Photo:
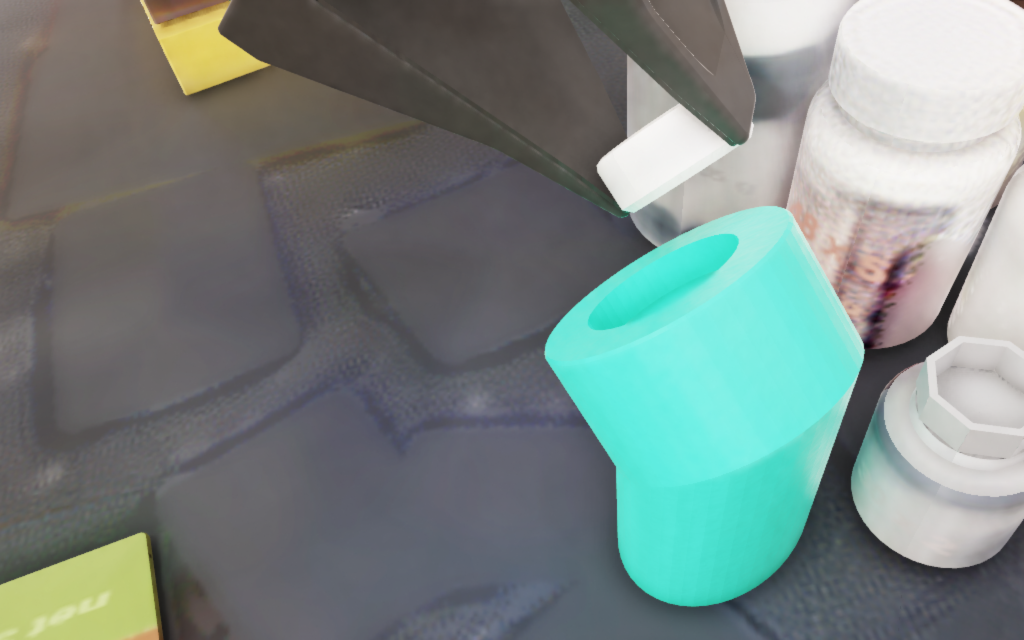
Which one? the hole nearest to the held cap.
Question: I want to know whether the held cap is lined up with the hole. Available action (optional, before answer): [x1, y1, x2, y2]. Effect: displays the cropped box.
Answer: [530, 20, 960, 450]
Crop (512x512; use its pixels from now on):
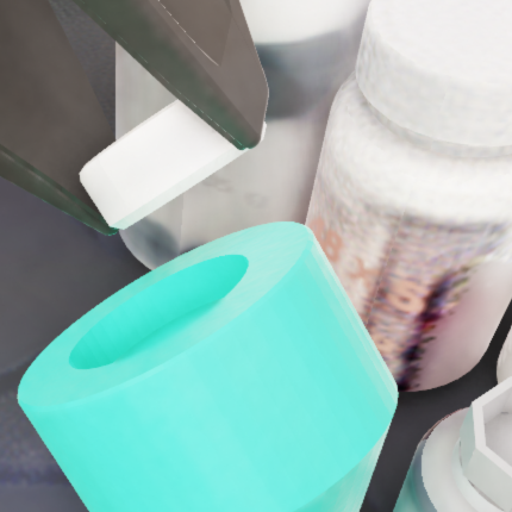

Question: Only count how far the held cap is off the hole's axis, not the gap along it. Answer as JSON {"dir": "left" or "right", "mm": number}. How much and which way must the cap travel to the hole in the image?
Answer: {"dir": "left", "mm": 13.7}

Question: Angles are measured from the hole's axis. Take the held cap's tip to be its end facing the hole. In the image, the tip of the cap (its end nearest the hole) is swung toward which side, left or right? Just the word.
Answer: right

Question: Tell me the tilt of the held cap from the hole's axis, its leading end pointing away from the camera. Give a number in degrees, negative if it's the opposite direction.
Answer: -9.4

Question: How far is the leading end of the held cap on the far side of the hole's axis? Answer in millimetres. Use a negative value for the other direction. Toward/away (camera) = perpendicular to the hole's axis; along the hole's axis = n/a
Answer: 9.8

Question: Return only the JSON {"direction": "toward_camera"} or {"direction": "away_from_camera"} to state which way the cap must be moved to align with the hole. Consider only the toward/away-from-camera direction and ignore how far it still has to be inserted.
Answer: {"direction": "toward_camera"}
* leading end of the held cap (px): [191, 185]
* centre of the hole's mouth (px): [155, 310]
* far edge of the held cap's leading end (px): [188, 186]
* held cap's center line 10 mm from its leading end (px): [156, 129]

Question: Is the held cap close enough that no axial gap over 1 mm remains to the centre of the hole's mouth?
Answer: no
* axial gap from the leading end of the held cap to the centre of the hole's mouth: 11.4 mm
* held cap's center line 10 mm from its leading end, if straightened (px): [158, 128]
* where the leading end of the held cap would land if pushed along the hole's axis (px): [228, 249]
